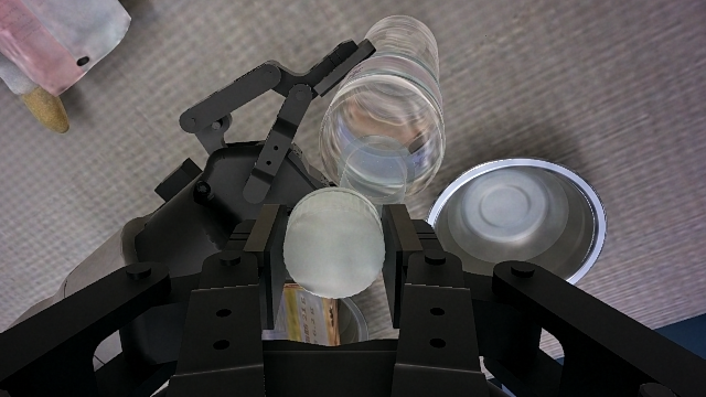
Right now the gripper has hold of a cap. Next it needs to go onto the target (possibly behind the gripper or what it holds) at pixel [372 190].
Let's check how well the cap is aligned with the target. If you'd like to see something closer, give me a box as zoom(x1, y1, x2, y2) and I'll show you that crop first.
zoom(230, 110, 450, 330)
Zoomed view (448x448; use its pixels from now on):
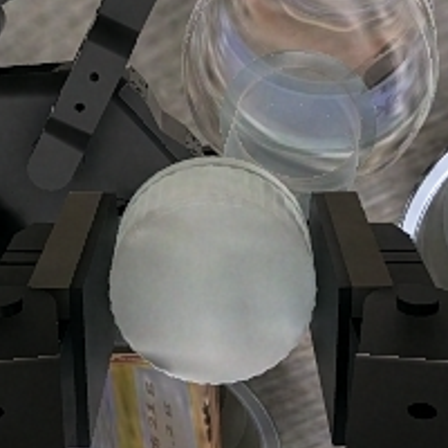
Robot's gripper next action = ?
Swing the cap's back end 5 degrees to the left and 12 degrees further from the camera, pivoting on its leading end. Shift the cap 9.3 mm to the right and 0.7 mm further from the camera. Then guide it straight on.
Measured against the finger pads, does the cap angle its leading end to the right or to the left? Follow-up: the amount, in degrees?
right, 1 degree
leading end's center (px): (213, 249)
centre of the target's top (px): (289, 163)
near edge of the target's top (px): (304, 103)
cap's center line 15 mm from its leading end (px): (211, 291)
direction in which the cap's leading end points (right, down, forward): [-0.01, -0.33, 0.94]
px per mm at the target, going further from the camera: 4.7
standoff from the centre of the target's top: 33.8 mm
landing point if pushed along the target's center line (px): (241, 149)
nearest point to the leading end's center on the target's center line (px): (270, 266)
